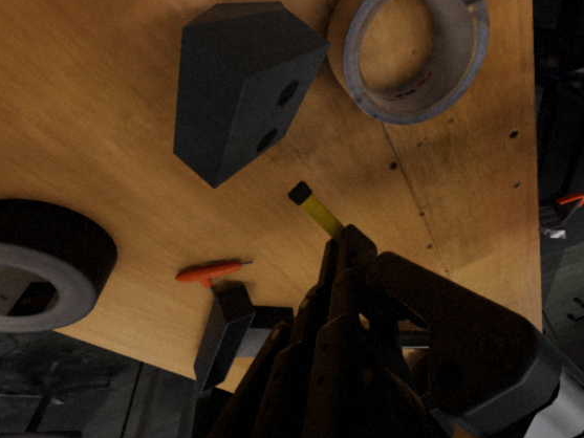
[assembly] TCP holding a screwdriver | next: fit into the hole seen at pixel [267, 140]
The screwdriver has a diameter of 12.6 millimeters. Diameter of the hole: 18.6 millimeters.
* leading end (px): [294, 187]
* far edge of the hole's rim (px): [270, 143]
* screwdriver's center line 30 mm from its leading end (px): [332, 225]
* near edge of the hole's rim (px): [264, 136]
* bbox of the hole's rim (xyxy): [256, 128, 277, 152]
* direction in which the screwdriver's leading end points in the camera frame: [-0.70, -0.72, -0.04]
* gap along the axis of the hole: 32 mm
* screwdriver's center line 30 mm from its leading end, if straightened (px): [336, 223]
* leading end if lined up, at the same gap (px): [307, 174]
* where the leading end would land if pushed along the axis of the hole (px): [251, 150]

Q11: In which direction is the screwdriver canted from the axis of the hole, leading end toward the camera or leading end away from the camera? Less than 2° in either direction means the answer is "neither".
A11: toward

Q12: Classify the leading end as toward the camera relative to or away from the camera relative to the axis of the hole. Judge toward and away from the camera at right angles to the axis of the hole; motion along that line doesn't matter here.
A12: toward
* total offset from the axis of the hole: 16 mm
